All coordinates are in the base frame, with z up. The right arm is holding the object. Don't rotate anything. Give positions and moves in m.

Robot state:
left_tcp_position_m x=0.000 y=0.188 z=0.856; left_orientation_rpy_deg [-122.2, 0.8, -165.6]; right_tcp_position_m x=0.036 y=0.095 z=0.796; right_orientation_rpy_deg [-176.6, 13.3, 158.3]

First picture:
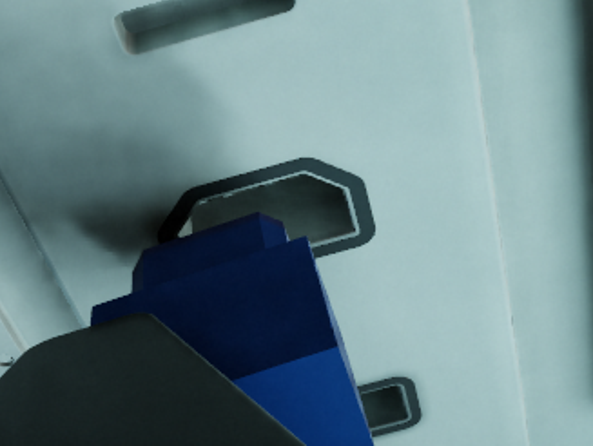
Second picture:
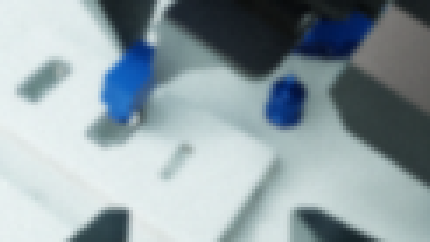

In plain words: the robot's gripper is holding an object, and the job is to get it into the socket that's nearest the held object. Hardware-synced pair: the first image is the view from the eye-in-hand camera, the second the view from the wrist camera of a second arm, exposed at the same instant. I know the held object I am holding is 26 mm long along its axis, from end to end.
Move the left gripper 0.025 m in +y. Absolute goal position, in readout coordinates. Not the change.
x=0.000 y=0.213 z=0.856
